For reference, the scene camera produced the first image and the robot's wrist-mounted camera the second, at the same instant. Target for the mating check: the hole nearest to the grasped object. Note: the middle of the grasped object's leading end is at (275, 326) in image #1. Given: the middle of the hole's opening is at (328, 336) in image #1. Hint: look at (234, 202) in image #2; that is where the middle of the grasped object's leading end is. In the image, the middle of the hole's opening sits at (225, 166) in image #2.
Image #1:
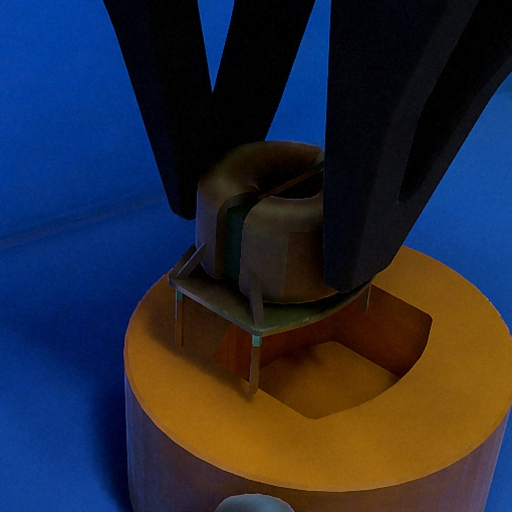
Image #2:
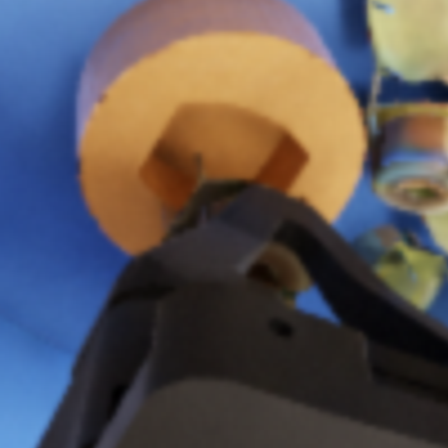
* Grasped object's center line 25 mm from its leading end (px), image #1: (286, 199)
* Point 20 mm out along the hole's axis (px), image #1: (339, 240)
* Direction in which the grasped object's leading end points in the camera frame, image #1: [-0.17, 0.84, 0.52]
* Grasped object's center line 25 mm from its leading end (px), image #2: (251, 272)
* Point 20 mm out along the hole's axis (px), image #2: (239, 219)
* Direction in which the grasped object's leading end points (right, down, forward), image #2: [-0.16, -0.43, 0.89]
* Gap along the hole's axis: 2.0 mm
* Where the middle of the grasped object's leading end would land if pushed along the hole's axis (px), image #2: (233, 197)
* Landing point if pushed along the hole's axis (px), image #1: (274, 336)
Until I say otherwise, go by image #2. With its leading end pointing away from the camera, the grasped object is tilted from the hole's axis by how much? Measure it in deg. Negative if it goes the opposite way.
1
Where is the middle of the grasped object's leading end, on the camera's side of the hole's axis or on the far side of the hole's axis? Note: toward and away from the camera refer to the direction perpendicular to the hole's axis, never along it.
Far side
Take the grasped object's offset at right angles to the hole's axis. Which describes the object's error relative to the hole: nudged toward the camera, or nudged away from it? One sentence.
It's nudged away from the camera.
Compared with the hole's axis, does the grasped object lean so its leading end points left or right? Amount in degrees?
Right, 1°
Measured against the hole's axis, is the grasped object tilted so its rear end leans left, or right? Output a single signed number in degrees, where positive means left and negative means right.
1
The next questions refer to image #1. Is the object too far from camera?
No
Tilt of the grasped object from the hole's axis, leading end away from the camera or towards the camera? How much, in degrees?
Towards, 1°
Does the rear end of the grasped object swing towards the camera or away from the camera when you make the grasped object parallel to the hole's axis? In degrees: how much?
Towards, 1°
